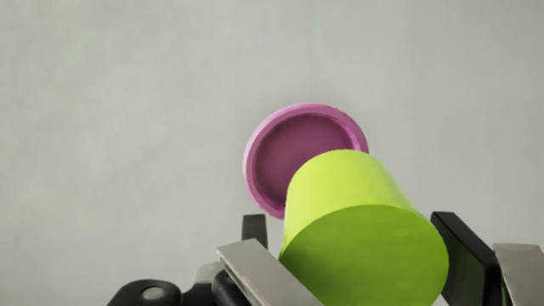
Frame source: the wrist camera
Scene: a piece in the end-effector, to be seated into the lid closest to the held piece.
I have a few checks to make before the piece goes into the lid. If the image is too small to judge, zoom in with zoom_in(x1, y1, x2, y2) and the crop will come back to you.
zoom_in(220, 0, 520, 300)
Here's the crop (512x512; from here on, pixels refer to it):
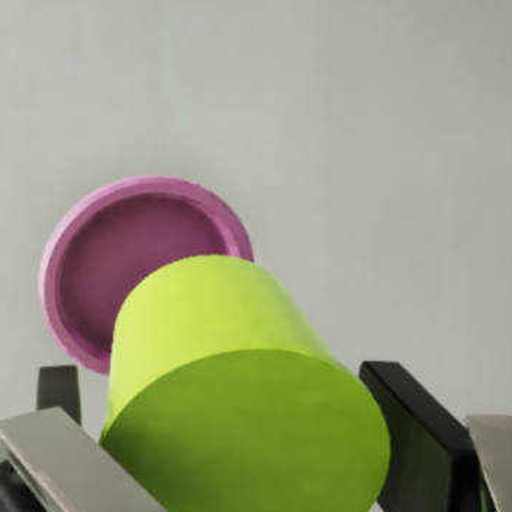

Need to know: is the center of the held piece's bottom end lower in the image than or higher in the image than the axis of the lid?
Lower

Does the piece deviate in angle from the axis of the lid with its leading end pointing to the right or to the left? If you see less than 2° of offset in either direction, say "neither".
Right

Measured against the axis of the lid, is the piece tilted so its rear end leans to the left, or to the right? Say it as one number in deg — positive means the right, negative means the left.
-4

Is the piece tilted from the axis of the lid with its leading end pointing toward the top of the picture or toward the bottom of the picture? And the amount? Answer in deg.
Up, 10°

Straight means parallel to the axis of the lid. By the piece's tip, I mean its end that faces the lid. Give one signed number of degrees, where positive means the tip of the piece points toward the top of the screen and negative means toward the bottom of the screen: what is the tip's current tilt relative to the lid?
10

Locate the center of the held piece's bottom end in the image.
x=204, y=330

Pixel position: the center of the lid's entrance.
x=148, y=281

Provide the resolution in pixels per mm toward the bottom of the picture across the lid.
4.2

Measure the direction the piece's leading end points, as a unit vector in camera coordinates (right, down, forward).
[-0.06, -0.40, 0.91]

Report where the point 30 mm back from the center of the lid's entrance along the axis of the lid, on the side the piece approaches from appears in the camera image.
x=178, y=319

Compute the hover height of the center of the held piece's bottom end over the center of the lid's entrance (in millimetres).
24.1 mm

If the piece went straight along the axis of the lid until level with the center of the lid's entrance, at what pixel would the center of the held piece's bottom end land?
x=178, y=299

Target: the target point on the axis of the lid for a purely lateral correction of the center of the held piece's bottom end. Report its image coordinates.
x=171, y=311
